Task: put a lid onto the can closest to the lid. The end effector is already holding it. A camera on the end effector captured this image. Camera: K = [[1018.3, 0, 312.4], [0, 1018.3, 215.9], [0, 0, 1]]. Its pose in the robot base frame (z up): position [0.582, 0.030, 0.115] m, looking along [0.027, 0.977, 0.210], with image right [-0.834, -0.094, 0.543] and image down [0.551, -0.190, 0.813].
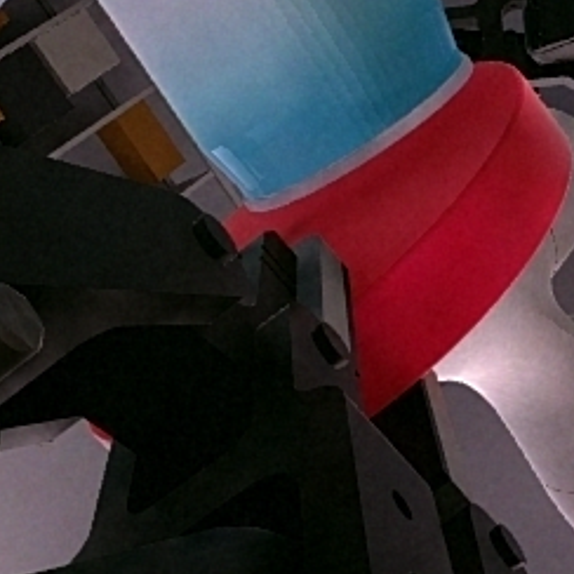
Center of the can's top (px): (358, 136)
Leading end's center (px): (292, 233)
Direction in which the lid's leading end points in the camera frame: [-0.62, -0.74, -0.25]
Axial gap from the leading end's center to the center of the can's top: 6 mm
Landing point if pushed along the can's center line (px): (273, 204)
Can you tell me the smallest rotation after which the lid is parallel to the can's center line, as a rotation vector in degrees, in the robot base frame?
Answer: [3, 6, 0]
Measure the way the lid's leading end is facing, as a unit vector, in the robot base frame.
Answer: [0.10, -0.05, -0.99]
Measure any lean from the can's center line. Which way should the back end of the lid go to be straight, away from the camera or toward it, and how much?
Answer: Toward the camera, 3 degrees.
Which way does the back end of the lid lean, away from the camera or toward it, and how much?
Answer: Away from the camera, 3 degrees.
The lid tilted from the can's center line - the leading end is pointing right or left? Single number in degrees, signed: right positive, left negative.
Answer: -6
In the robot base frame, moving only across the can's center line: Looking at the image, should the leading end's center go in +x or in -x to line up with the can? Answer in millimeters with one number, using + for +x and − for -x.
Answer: -20
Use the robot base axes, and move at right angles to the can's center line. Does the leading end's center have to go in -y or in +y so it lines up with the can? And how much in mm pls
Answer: Can't tell exactly from this view: probably between 3 mm +y and 14 mm +y. I'd look again from closer, or from another side.
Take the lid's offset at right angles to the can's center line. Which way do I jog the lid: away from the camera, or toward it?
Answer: away
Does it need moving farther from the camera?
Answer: Yes.
